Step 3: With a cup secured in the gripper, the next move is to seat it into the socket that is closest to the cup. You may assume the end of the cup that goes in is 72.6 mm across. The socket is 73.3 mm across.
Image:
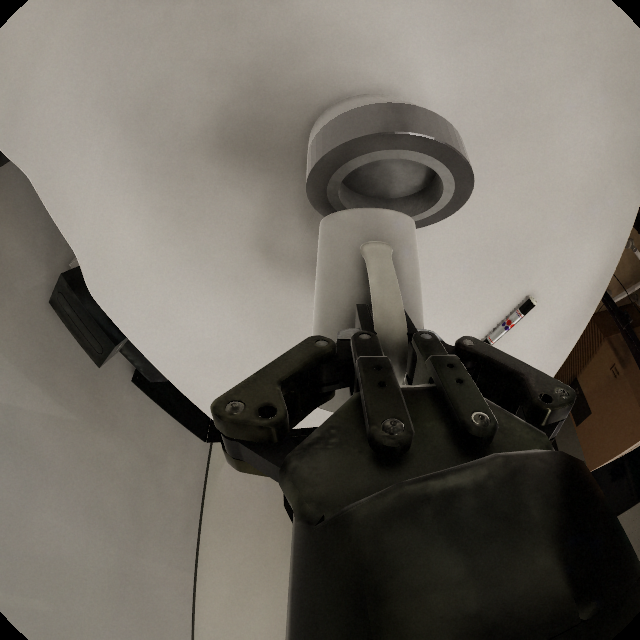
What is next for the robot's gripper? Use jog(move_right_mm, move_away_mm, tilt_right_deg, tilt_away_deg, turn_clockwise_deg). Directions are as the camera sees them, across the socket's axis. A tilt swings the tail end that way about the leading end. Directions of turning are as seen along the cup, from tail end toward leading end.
jog(19.1, -20.0, 2, -12, 0)
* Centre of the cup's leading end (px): [367, 224]
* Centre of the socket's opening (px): [391, 193]
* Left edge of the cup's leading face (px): [320, 226]
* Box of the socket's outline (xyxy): [338, 158, 443, 219]
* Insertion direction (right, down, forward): [0.01, -0.98, 0.20]
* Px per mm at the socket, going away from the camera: 0.8
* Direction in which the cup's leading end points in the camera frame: [0.01, -1.00, -0.01]
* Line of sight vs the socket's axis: 55°
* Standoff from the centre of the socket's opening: 12.1 mm
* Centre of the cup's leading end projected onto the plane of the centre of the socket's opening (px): [366, 210]
